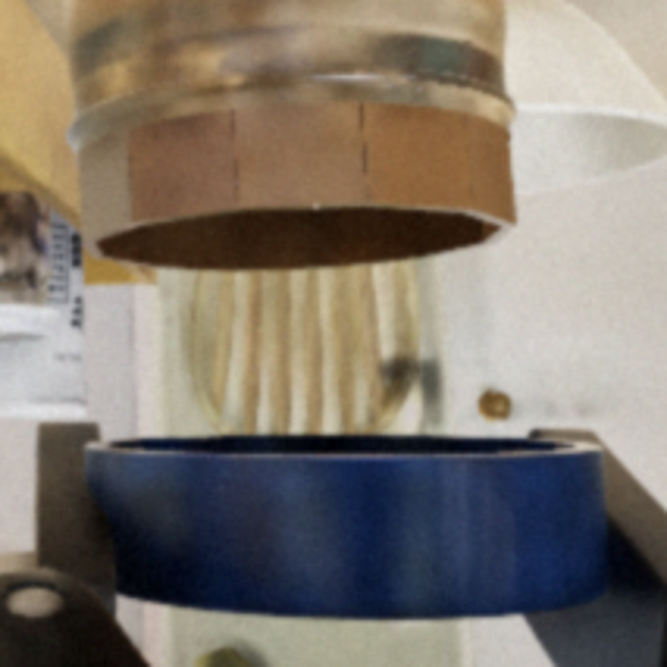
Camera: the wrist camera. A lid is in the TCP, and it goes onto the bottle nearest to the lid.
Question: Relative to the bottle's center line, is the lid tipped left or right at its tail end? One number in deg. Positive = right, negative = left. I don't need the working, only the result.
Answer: -1
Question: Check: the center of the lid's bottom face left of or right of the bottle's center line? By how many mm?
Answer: 3 mm right
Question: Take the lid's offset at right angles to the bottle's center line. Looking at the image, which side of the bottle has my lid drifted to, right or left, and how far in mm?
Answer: Right, 3 mm
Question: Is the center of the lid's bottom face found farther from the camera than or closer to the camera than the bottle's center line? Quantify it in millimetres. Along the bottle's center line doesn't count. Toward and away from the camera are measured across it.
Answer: Hard to tell from this view: probably between 5 mm closer and 6 mm farther. I'd look again from closer, or from another side.
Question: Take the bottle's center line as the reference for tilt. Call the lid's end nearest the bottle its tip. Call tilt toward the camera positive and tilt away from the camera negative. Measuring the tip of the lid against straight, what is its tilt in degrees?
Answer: +3°
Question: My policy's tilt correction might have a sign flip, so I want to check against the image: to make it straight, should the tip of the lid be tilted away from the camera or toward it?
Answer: The tip should be tilted away from the camera.
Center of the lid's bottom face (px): [333, 444]
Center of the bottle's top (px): [291, 245]
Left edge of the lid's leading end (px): [86, 443]
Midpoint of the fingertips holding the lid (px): [299, 496]
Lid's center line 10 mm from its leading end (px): [338, 545]
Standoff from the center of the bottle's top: 21 mm
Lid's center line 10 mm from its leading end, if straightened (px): [340, 545]
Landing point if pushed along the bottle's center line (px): [321, 243]
